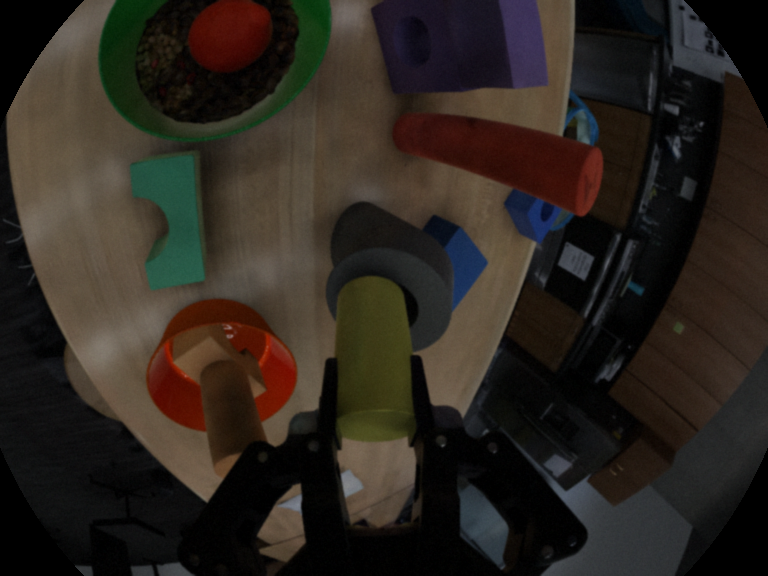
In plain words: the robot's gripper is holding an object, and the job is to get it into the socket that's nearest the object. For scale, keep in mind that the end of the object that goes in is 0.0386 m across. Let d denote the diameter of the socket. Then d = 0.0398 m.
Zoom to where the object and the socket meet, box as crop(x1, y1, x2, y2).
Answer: crop(190, 250, 450, 510)
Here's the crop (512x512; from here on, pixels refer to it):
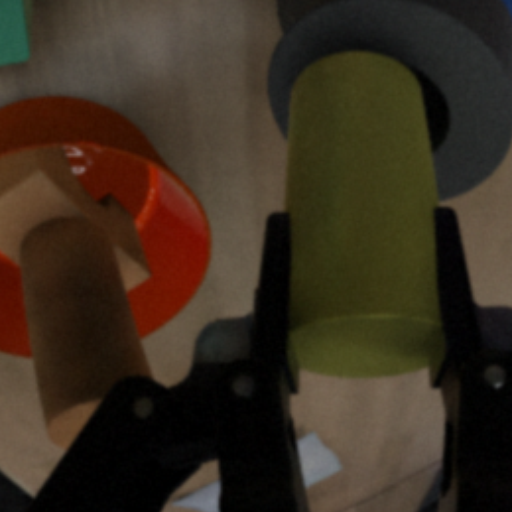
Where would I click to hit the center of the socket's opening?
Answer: (386, 114)
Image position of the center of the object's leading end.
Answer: (356, 101)
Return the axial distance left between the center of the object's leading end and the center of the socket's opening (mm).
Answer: 7.7
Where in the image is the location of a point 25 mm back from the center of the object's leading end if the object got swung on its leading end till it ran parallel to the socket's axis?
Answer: (330, 156)
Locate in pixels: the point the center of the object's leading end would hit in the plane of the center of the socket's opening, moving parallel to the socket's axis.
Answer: (363, 86)
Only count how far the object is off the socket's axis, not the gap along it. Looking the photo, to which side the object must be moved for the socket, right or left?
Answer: Right
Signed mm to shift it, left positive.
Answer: -9.6 mm
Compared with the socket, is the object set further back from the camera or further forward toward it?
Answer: Further forward
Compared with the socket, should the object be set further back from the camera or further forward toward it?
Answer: Further back
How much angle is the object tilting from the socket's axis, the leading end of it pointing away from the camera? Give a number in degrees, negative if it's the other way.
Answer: -4
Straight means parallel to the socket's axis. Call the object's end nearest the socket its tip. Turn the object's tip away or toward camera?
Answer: away
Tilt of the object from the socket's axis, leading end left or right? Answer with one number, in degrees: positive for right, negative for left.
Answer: -19
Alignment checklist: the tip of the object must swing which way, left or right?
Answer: right
